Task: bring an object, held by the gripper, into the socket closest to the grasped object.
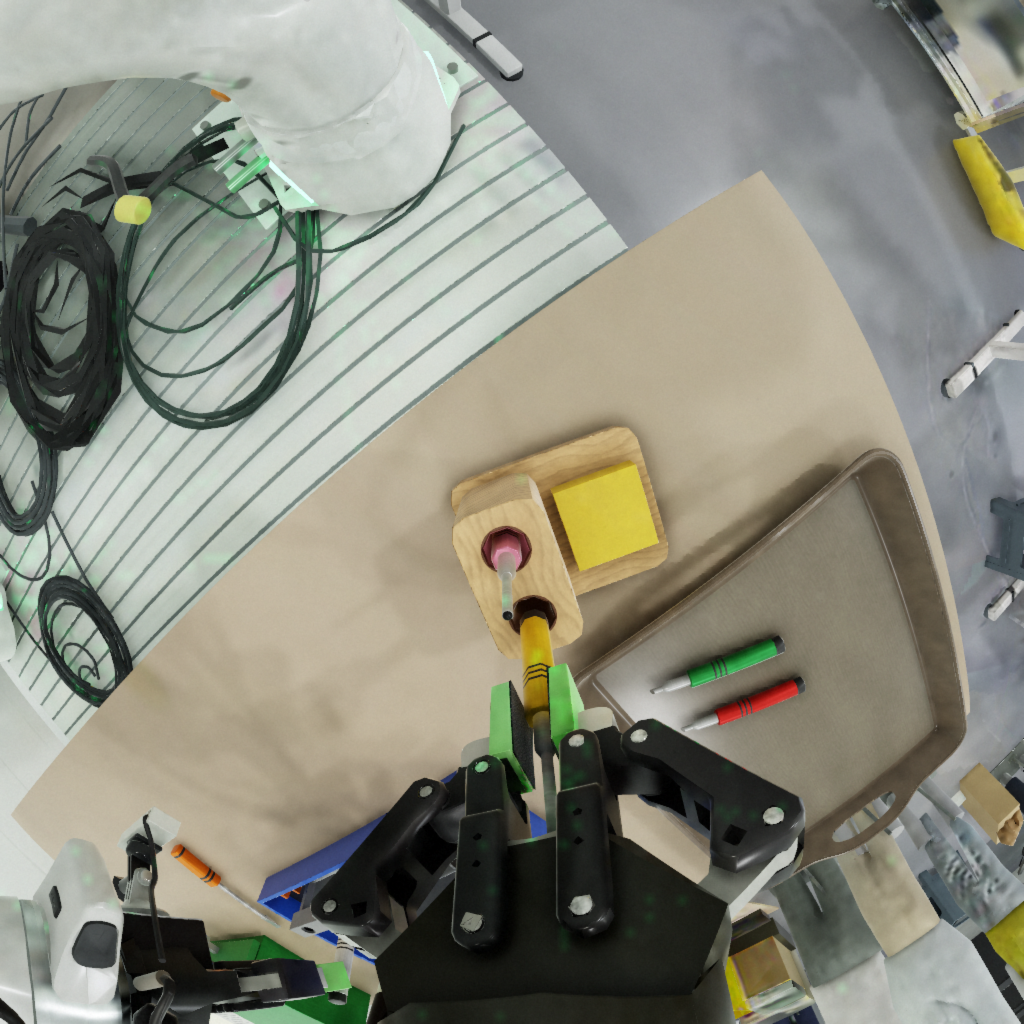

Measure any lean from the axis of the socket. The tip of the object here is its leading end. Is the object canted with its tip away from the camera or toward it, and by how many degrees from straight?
Tip toward the camera, 2.4°
